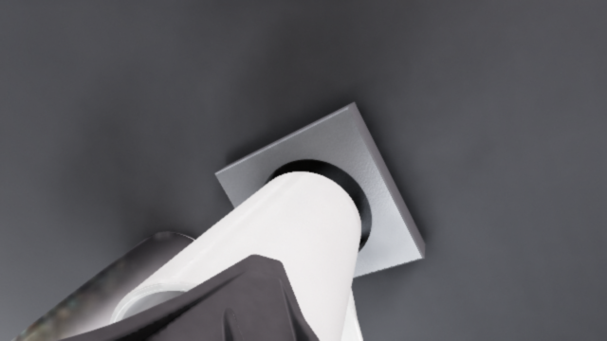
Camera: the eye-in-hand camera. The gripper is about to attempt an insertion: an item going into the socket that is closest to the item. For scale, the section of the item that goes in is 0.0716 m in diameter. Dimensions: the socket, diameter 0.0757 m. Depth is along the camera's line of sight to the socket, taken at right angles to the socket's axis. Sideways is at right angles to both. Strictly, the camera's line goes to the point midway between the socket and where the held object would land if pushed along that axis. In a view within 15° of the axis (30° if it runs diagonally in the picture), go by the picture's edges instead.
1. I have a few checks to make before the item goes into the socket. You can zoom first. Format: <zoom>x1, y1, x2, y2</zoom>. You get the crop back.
<zoom>210, 90, 400, 280</zoom>
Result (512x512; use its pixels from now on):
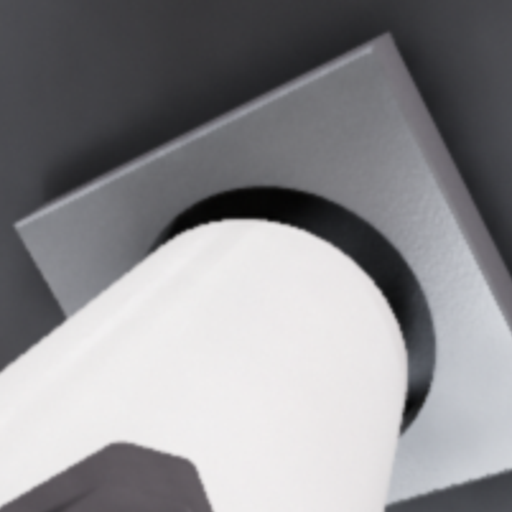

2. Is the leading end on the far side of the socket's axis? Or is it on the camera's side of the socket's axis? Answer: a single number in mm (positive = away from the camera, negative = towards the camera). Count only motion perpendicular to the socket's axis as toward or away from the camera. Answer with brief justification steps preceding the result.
Leading end at (262, 353), socket at (278, 335)
Gap along the axis ≈ 5.2 mm
Pushed straight in, it lands at (268, 344)
Its miss has a component of 12.2 px away from the camera
Scale that way ≈ 3.54 px/mm
Offset = 12.2 / 3.54 = 3.4 mm
Final answer: 3.4

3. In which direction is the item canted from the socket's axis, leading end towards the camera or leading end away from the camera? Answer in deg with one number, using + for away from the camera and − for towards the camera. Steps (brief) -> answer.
Leading end at (262, 353)
30 mm back along its center line: (222, 418)
If it were straight, that would be at (219, 416)
The difference has a component of 0.0 px towards the camera
At about 3.84 px/mm, that's 0.0 / 3.84 = 0.0 mm
Its tail end leans asin(0.0 / 30) = 0° that way
Final answer: 0
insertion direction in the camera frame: [0.31, -0.33, 0.89]
